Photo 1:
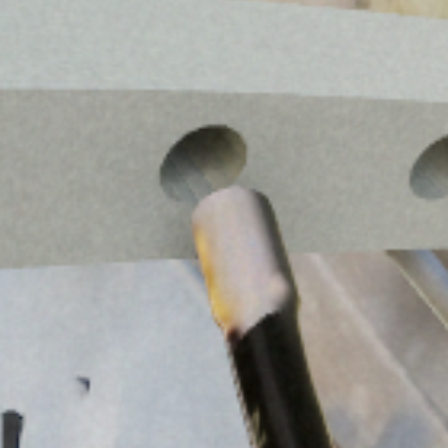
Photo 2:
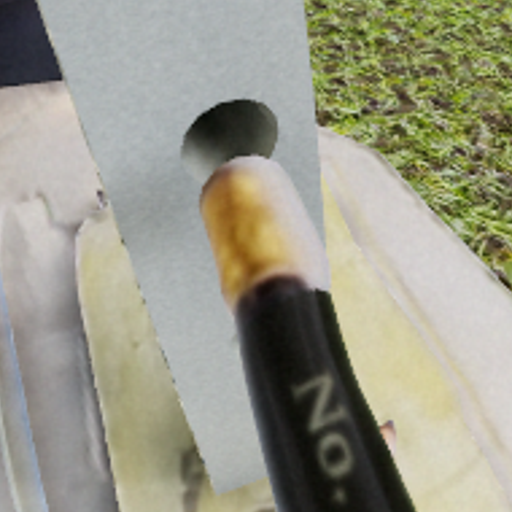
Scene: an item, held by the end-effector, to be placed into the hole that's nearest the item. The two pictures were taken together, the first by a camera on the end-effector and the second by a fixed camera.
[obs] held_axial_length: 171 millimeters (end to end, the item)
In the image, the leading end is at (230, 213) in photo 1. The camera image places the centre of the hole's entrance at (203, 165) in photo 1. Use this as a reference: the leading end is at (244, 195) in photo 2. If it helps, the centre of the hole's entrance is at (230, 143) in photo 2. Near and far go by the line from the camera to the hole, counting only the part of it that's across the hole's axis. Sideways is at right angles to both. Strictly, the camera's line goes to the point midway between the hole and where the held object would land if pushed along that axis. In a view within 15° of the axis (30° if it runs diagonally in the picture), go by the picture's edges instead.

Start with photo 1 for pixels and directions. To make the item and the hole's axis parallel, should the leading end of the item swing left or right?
Left
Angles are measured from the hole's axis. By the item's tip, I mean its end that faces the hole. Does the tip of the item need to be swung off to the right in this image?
No.
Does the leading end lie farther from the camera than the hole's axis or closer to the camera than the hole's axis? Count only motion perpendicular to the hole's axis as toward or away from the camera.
Farther
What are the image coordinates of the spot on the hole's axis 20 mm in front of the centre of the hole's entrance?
(262, 249)
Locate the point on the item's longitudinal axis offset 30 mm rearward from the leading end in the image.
(282, 375)
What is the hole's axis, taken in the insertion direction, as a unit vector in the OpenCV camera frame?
[-0.45, -0.71, 0.54]
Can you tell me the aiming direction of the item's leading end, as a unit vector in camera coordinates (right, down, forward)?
[-0.25, -0.80, 0.55]
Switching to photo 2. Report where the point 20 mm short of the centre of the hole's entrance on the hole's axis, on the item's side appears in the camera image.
(292, 243)
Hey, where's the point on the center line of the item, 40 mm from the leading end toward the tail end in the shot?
(350, 450)
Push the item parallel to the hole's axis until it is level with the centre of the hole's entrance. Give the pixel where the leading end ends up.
(218, 152)
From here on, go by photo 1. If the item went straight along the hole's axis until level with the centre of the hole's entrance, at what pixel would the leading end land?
(204, 175)
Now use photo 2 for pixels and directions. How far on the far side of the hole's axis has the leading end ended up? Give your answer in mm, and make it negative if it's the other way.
0
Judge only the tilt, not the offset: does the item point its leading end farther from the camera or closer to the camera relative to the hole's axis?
Farther
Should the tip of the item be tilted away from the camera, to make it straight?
No
